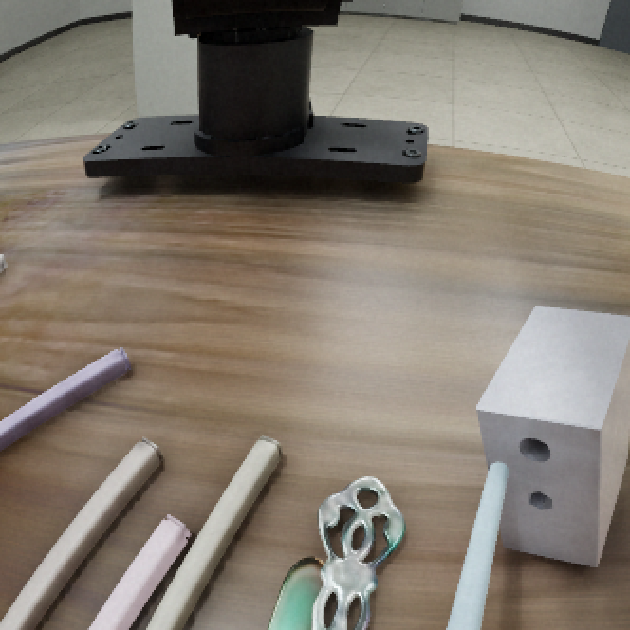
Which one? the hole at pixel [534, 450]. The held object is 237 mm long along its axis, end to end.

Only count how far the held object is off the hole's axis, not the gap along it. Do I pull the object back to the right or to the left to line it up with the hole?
right
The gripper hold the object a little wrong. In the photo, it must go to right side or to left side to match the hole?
Right side
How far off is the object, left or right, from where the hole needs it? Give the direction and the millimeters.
5.3 mm left
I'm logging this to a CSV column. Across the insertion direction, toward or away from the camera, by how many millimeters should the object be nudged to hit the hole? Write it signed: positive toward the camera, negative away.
4.9
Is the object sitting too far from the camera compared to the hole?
Yes
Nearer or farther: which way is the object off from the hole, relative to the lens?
Farther
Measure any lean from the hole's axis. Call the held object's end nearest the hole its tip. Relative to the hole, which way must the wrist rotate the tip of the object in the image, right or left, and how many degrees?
Right, 8 degrees
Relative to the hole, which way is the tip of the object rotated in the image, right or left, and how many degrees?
Left, 8 degrees
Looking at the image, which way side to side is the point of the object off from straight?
Left
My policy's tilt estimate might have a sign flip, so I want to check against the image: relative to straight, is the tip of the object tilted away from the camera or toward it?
The tip is tilted away from the camera.
